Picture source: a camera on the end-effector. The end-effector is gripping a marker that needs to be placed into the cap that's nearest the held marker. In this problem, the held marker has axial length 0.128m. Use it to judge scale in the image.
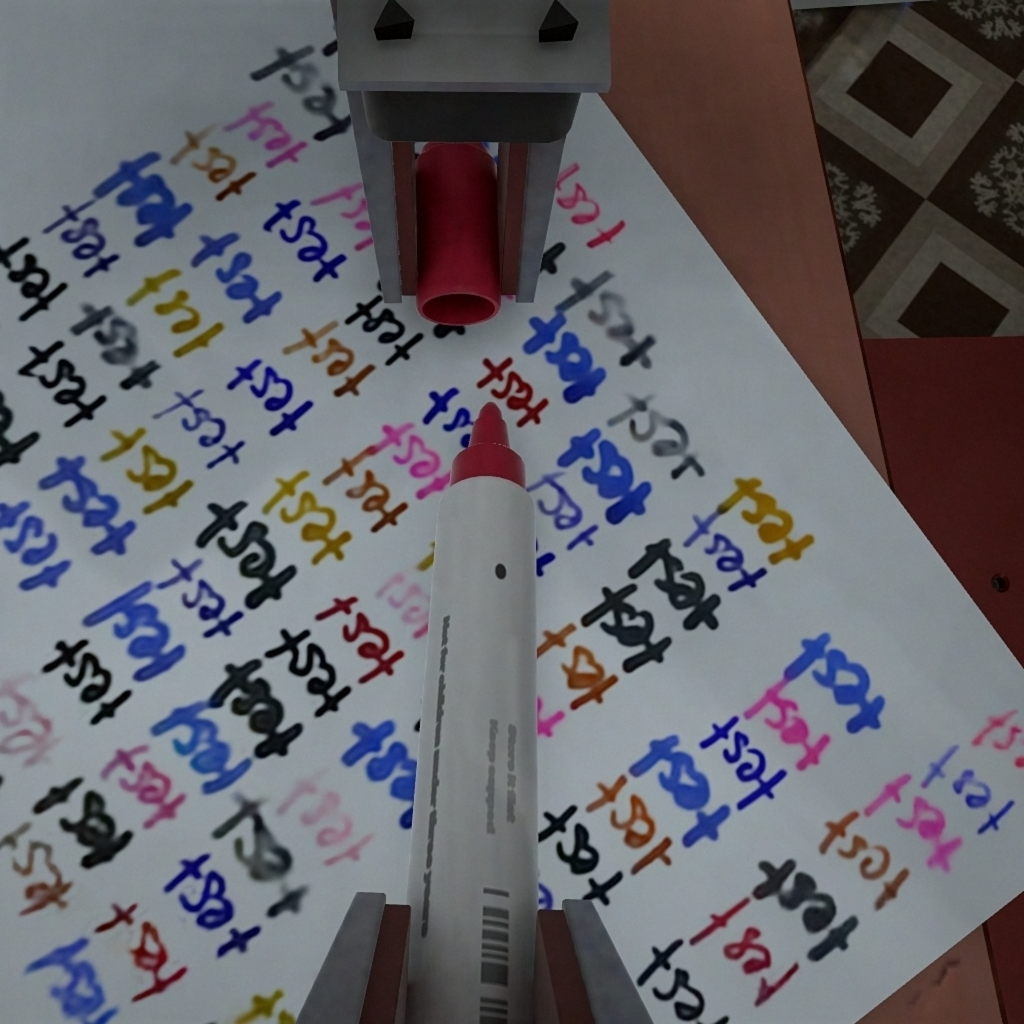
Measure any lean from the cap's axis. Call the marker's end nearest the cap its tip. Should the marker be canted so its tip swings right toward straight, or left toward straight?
Left
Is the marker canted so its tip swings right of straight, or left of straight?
Right
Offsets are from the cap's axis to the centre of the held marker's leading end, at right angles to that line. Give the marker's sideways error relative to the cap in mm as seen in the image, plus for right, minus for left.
+5.6 mm
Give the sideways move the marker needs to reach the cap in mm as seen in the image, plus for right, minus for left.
-5.6 mm
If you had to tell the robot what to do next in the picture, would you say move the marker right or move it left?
I'd say move it left.
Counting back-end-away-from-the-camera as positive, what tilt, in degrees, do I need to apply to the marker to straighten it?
30 degrees
